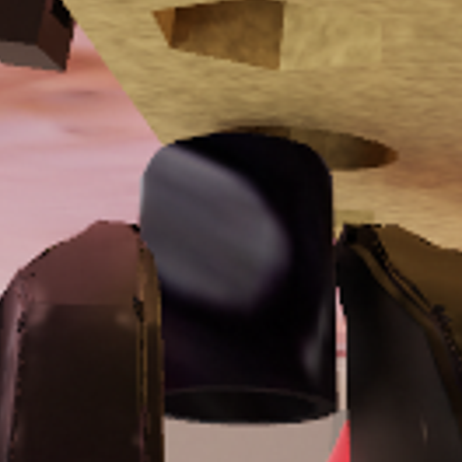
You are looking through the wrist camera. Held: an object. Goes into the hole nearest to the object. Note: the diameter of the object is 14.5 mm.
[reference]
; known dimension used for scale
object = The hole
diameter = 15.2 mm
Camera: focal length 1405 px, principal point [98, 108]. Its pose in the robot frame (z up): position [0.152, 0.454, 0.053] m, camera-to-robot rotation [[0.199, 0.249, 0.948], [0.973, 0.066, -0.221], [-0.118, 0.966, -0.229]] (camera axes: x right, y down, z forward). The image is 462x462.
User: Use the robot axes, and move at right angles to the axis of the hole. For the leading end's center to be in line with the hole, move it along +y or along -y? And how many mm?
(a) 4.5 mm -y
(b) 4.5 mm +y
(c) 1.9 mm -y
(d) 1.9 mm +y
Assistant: b

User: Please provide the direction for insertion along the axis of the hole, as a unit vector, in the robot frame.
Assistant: [0.00, 0.00, -1.00]

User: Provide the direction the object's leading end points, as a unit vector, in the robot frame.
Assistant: [0.14, -0.10, -0.98]

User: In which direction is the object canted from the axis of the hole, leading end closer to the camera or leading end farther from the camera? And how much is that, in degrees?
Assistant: Farther, 9°

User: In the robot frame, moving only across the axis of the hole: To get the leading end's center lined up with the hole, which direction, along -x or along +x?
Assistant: +x

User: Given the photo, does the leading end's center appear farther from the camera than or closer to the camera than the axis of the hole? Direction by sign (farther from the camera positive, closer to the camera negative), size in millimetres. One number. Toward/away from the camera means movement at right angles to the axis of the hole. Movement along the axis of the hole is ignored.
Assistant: -4.9

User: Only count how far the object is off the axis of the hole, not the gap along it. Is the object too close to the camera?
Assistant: Yes.

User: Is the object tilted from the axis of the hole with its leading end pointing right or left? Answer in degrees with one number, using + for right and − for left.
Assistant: -5

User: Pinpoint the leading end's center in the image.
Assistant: [236, 146]

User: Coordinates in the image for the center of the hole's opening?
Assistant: [300, 149]

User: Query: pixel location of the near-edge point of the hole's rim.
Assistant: [305, 127]

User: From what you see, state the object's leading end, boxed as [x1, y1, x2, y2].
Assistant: [149, 113, 323, 175]

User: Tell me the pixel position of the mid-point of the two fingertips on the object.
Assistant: [234, 241]

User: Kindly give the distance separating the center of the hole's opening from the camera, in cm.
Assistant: 11.4 cm

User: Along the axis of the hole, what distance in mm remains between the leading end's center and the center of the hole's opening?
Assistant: 1.3 mm

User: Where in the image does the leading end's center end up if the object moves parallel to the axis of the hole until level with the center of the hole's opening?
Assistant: [238, 129]

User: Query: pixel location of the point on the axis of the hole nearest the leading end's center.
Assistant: [299, 165]
